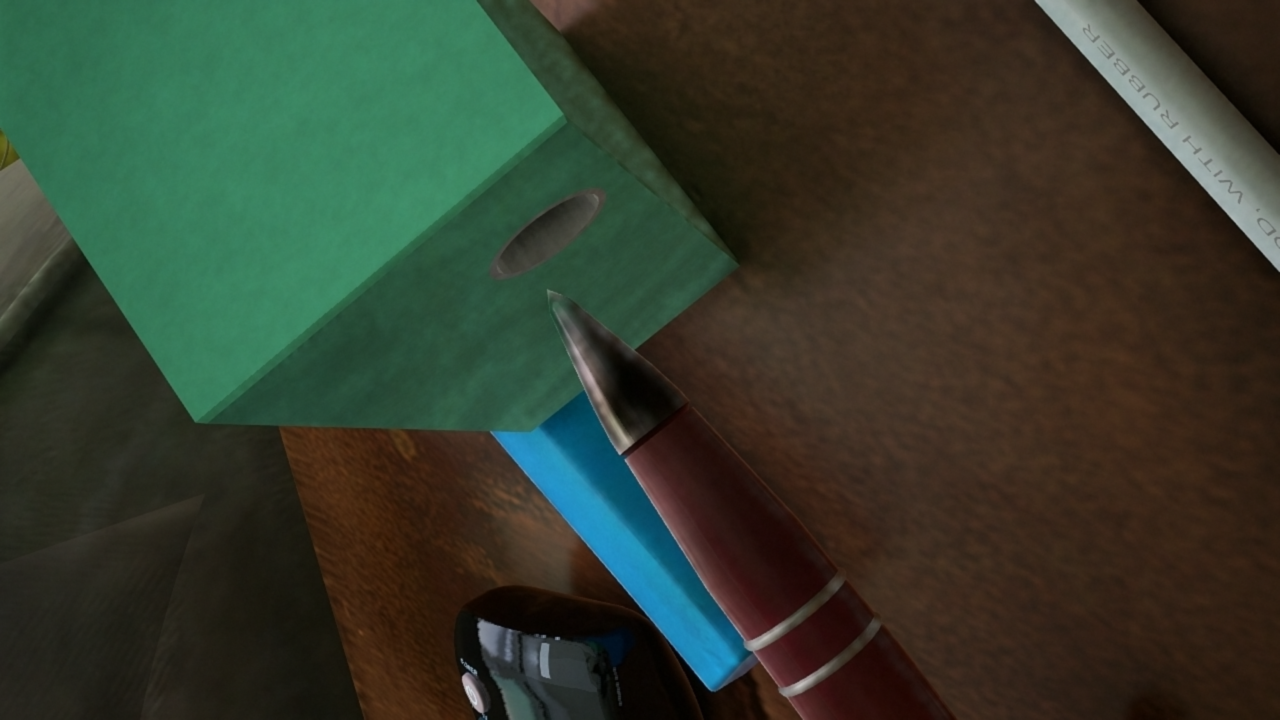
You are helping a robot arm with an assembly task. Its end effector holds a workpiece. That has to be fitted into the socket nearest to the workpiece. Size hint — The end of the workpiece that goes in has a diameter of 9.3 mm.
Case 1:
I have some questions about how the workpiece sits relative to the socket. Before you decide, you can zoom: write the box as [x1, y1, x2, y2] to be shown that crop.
[300, 90, 790, 580]
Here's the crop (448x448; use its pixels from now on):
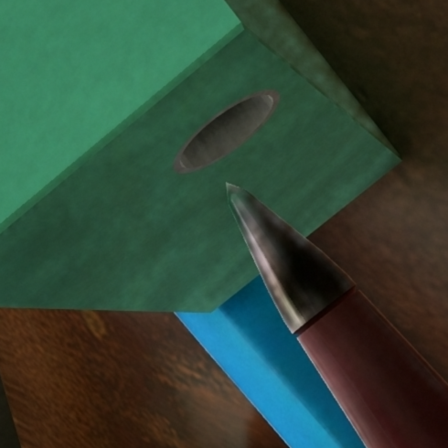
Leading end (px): [225, 182]
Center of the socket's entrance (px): [227, 132]
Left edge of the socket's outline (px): [181, 166]
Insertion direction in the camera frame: [-0.59, -0.79, 0.19]
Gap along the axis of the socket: 5.7 mm
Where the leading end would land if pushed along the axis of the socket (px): [194, 139]
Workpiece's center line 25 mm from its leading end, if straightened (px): [372, 379]

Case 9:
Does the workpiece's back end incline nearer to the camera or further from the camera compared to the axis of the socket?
Further

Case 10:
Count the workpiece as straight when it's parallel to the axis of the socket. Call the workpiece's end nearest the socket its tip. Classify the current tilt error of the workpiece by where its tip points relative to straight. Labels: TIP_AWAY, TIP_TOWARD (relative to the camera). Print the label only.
TIP_TOWARD

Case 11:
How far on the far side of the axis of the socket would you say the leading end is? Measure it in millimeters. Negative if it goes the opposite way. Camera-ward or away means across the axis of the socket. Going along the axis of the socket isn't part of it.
-4.7

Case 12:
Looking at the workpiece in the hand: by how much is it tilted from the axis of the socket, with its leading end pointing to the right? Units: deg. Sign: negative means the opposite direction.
-1
